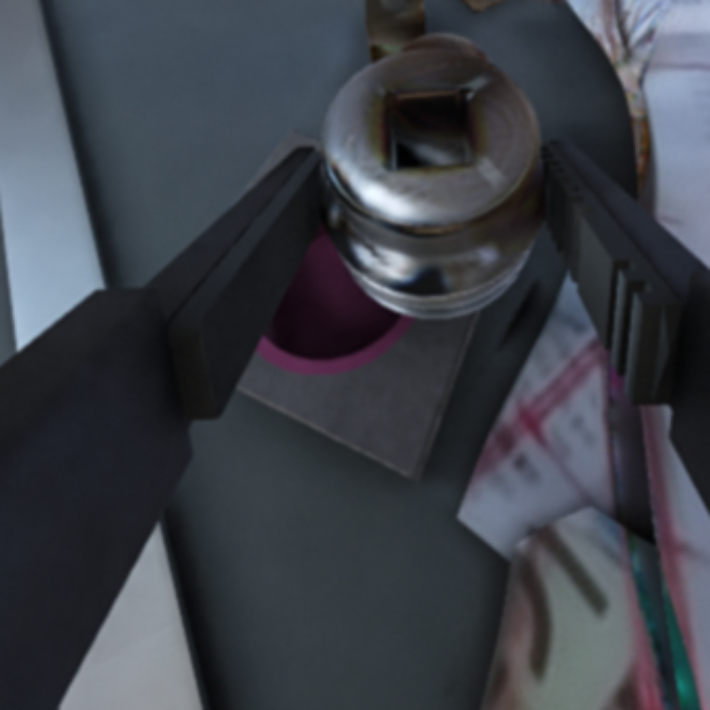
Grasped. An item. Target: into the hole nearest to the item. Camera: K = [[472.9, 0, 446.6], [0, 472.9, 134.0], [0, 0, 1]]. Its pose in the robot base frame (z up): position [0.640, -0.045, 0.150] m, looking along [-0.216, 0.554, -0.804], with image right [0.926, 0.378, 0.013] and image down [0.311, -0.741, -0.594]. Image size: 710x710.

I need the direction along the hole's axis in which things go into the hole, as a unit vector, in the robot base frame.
[0.00, 0.00, -1.00]
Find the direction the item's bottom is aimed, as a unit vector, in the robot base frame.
[-0.02, 0.07, -1.00]
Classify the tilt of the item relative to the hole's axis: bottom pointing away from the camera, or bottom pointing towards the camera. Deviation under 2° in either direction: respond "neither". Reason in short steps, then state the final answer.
Bottom at [435, 219]
30 mm back along its center line: [432, 152]
If it were straight, that would be at [434, 141]
The difference has a component of 9.7 px towards the camera
At about 4.84 px/mm, that's 9.7 / 4.84 = 2.0 mm
Its top leans asin(2.0 / 30) = 4° that way, so its bottom points away from the camera
Answer: Away
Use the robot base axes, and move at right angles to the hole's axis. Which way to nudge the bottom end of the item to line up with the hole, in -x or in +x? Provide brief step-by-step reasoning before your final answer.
Move right ≈ -26.6 mm, along [0.77, 0.64, 0.00]
Move away from the camera ≈ 6.4 mm, along [-0.64, 0.77, 0.00]
x: -26.6 × 0.77 + 6.4 × -0.64 = -24.6 mm
Answer: -x
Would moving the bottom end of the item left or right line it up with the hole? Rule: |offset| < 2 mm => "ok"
Left
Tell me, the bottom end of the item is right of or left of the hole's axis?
Right
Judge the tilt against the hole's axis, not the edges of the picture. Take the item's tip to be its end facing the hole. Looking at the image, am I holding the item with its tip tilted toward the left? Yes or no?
No
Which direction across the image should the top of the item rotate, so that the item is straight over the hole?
Right
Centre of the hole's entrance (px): [333, 268]
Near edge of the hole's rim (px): [349, 355]
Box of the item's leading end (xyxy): [339, 138, 531, 319]
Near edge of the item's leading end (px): [466, 315]
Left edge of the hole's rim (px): [246, 294]
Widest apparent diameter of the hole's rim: 179 px
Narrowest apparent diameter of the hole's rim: 155 px
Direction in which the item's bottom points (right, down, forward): [0.00, 0.53, 0.85]
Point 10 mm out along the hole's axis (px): [325, 254]
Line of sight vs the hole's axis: 24°
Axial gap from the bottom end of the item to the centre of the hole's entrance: 25.4 mm
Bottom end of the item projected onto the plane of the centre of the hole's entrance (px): [436, 262]
